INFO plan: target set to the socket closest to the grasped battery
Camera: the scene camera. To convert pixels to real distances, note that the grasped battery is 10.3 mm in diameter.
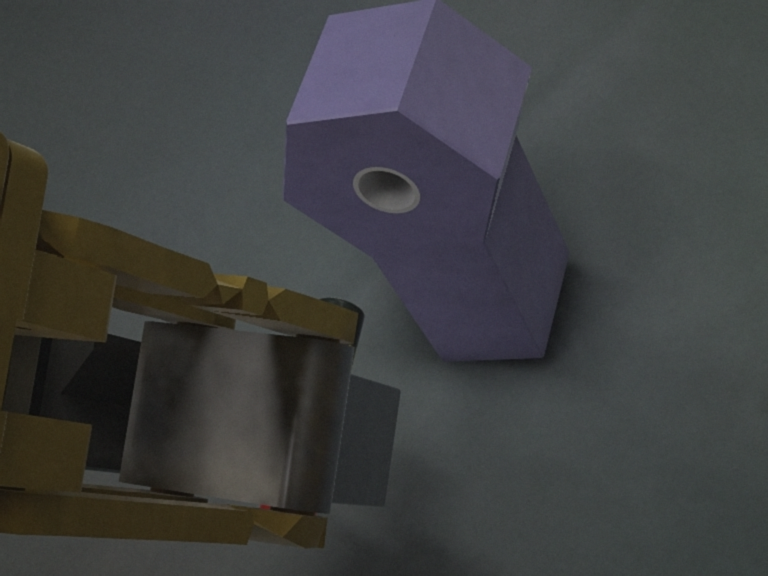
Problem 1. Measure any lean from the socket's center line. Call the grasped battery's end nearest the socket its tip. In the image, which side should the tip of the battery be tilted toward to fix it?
Right

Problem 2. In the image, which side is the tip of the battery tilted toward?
Left

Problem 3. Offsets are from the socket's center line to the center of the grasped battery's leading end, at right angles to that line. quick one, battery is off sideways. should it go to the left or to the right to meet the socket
to the right

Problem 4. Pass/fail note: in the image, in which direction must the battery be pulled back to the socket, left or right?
Right

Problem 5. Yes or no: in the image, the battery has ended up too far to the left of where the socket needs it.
Yes

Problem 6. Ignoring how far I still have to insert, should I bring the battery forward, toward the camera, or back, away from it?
I should bring it forward.

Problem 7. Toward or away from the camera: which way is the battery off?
Away from the camera

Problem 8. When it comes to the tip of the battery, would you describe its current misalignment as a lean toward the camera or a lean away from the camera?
Toward

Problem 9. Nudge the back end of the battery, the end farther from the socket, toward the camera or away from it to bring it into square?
Toward the camera
